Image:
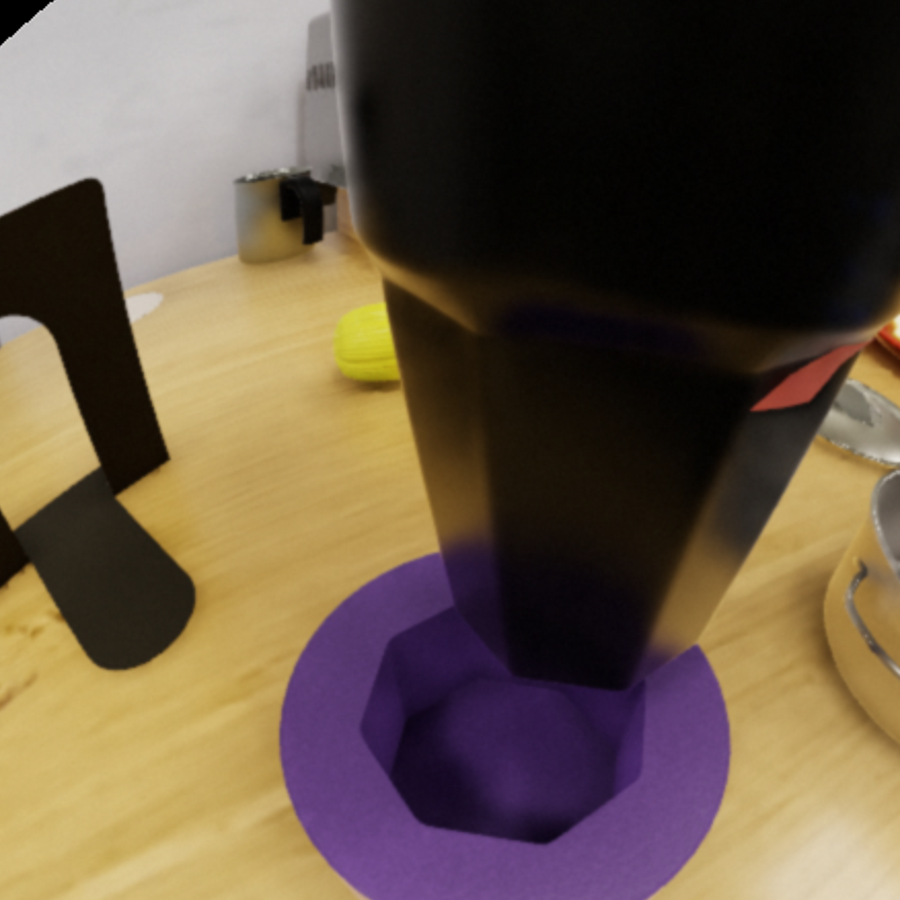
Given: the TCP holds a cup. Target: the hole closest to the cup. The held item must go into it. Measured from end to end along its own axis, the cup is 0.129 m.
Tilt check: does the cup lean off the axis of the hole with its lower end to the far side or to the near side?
Far side
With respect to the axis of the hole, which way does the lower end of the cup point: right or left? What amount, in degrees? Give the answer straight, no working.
Right, 2.7°
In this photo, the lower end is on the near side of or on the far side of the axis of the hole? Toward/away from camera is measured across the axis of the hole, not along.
Far side
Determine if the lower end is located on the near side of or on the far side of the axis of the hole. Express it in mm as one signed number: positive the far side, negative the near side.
19.0
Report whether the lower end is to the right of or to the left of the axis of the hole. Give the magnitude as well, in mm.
Right, 12.1 mm
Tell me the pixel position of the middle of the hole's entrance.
(507, 704)
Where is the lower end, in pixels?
(582, 585)
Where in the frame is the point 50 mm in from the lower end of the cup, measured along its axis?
(612, 374)
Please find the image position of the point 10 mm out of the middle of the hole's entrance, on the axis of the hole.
(508, 678)
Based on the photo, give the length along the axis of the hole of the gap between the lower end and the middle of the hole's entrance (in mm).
19.9 mm
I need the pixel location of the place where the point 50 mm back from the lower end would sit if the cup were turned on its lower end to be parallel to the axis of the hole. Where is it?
(628, 369)
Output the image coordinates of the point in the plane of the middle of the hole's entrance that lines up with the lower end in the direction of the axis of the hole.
(570, 643)
